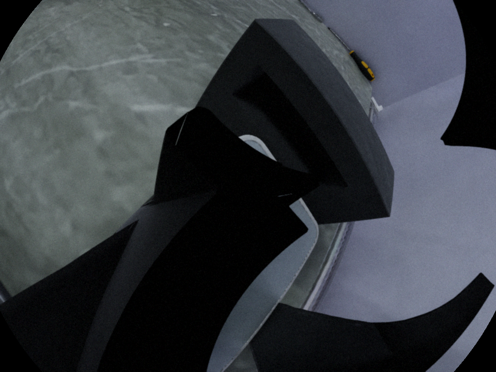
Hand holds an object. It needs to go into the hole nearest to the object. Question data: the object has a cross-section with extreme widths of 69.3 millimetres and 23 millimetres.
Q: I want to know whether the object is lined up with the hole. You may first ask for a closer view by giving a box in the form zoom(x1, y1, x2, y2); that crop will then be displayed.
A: zoom(180, 30, 460, 310)
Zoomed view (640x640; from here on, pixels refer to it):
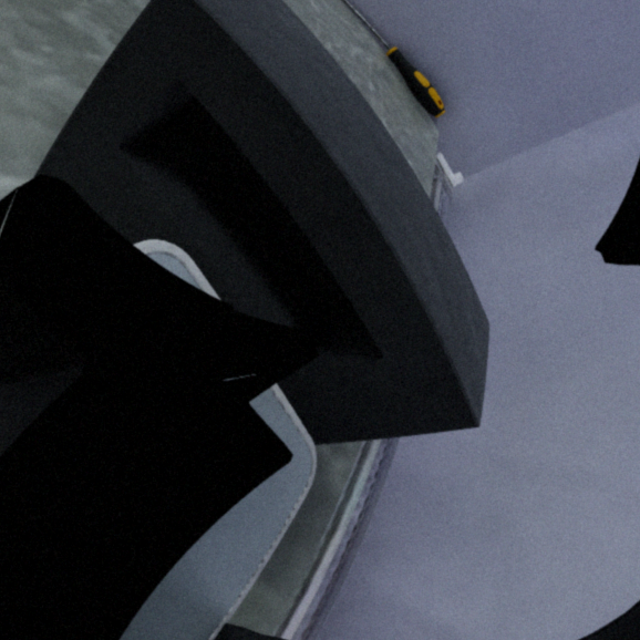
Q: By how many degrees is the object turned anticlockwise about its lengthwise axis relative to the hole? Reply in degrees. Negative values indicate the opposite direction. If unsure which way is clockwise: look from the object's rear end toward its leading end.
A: -10.5
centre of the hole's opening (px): (252,245)
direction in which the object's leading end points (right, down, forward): [0.58, -0.71, 0.40]
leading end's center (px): (224,360)
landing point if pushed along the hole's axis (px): (255,318)
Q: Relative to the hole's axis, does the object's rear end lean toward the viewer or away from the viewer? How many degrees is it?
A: 7.3° away
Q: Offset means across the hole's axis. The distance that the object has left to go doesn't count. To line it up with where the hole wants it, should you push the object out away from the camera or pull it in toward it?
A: Pull in
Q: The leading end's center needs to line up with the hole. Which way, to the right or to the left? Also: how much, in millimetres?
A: 10.3 mm left
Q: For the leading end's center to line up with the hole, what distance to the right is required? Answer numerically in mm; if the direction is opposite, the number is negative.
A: -10.3
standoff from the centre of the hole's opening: 15.4 mm
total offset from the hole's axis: 20.2 mm
